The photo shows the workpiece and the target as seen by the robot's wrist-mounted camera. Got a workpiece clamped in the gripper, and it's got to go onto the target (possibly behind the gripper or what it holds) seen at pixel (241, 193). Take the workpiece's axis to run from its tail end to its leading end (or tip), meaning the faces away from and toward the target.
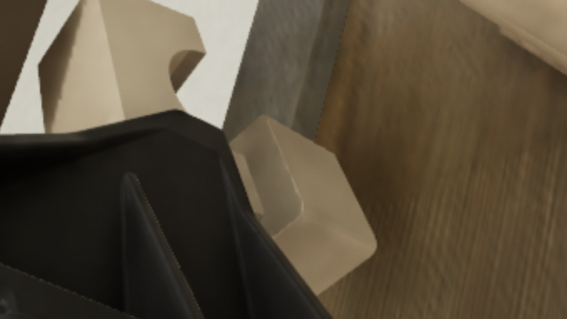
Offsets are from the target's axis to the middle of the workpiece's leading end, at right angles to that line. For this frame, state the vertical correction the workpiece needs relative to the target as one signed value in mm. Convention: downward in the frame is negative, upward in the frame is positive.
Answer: -4 mm

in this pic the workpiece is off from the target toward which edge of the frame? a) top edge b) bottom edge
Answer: a

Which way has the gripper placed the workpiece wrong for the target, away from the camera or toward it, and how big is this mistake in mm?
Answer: Toward the camera, 3 mm.

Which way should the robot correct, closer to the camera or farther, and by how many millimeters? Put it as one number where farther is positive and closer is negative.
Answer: +3 mm

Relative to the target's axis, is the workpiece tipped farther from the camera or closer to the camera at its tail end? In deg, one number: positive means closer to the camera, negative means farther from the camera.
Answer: -9

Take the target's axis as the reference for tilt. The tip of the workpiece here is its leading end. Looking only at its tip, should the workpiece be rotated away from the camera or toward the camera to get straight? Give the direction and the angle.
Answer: Away from the camera, 9°

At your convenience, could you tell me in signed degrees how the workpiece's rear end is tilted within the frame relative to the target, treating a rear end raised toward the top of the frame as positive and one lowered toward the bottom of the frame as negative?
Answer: -8°

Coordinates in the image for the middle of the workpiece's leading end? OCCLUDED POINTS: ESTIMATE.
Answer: (190, 147)

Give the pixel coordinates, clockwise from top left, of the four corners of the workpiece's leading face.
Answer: (194, 17), (266, 214), (184, 305), (135, 98)

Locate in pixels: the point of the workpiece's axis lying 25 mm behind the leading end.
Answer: (94, 116)

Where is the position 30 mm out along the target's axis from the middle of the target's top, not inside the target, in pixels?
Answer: (152, 150)

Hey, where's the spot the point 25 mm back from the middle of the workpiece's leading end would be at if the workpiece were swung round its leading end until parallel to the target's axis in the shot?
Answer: (108, 105)

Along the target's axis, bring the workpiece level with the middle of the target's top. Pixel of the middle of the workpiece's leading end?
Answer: (257, 181)
